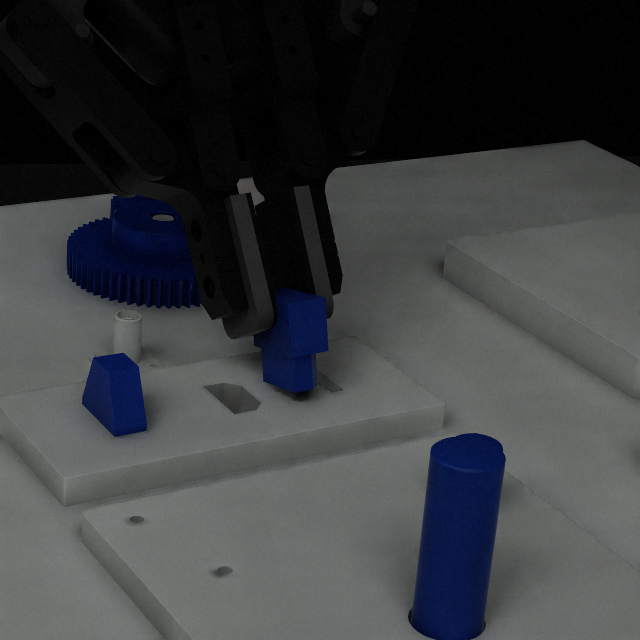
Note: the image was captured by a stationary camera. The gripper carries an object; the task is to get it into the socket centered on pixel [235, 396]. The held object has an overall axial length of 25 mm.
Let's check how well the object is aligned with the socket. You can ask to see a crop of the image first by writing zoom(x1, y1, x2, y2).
zoom(160, 200, 420, 460)
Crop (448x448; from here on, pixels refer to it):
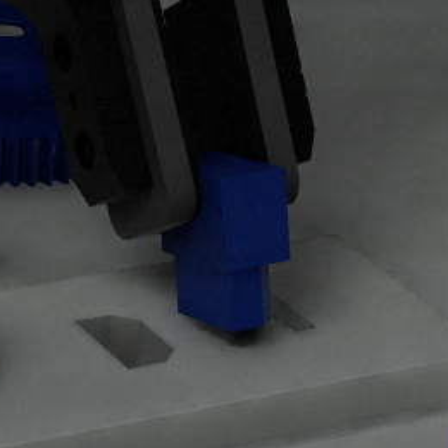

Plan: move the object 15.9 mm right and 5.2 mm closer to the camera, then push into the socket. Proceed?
Not yet. That move goes the wrong way. Swing the object's rear end 8° right and 11° closer to the camera, pivoting on its leading end. Move the object 15.9 mm left and 5.2 mm closer to the camera. Then guide it straight in.

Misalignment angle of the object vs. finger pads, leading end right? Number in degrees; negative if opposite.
0

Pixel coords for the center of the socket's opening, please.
(129, 338)

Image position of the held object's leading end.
(229, 317)

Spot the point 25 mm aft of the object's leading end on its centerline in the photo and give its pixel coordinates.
(220, 166)

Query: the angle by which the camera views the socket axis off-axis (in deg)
64°

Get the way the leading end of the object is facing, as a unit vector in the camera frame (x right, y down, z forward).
[0.06, 0.98, 0.20]

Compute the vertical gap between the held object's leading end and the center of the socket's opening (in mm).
2.6 mm
